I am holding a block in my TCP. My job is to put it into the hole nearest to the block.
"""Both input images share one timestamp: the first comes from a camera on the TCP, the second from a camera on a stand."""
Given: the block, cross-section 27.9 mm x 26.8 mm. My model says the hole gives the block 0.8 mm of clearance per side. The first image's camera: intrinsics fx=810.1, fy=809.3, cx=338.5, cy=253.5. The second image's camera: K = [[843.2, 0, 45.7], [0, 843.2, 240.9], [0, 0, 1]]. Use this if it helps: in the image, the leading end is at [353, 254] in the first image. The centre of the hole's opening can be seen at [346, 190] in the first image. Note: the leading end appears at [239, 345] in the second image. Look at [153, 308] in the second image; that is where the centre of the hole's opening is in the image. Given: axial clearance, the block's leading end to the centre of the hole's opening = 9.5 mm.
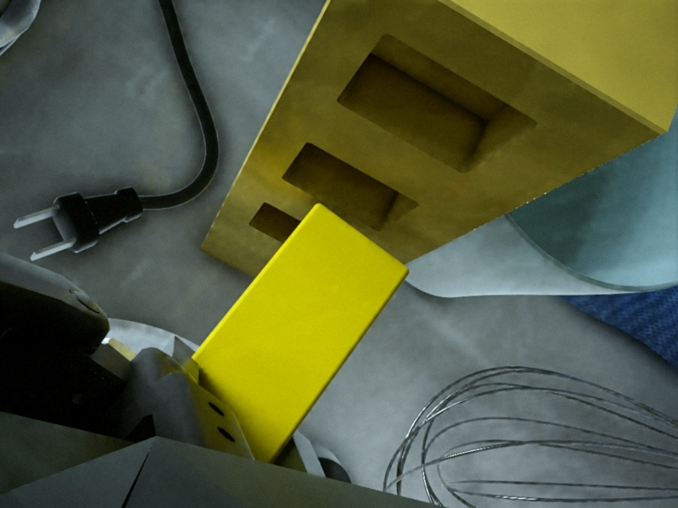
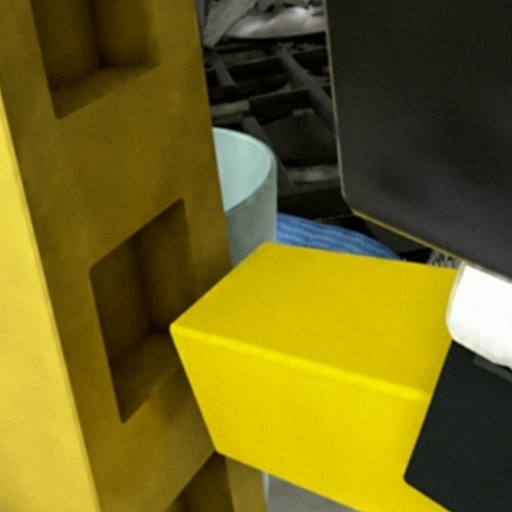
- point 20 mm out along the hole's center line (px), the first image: [309, 264]
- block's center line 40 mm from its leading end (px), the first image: [254, 383]
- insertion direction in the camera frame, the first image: [0.42, -0.86, 0.28]
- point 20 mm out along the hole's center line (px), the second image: [262, 327]
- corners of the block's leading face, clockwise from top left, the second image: [164, 325], [264, 238], [303, 362], [214, 454]
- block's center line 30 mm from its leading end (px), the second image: [398, 389]
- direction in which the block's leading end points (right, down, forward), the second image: [-0.59, -0.11, 0.80]
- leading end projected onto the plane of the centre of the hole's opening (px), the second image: [192, 336]
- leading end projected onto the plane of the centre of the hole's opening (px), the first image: [368, 221]
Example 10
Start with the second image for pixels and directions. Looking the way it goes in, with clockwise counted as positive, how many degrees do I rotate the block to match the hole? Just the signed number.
+8
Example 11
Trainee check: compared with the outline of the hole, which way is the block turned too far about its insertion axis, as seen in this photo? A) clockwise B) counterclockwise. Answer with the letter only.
B
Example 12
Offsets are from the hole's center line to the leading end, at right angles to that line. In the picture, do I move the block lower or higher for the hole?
Move it higher in the picture.
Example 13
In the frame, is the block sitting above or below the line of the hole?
Below
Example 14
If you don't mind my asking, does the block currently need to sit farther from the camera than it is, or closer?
closer
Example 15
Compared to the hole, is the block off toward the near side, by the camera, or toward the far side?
Toward the far side, 15 mm.
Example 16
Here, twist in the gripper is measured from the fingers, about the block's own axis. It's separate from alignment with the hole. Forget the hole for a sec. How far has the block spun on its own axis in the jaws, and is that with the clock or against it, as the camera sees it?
14 degrees against the clock
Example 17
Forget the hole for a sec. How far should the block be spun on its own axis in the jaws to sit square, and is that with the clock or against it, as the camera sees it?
14 degrees with the clock
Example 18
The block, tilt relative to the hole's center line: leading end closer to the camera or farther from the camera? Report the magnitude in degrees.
farther, 12°
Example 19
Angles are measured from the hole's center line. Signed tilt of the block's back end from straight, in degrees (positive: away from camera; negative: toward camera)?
-12°
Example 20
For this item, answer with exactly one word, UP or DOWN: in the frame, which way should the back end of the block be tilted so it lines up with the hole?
UP
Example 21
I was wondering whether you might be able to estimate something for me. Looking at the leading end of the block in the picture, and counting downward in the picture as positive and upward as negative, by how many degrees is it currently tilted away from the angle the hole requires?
-3°
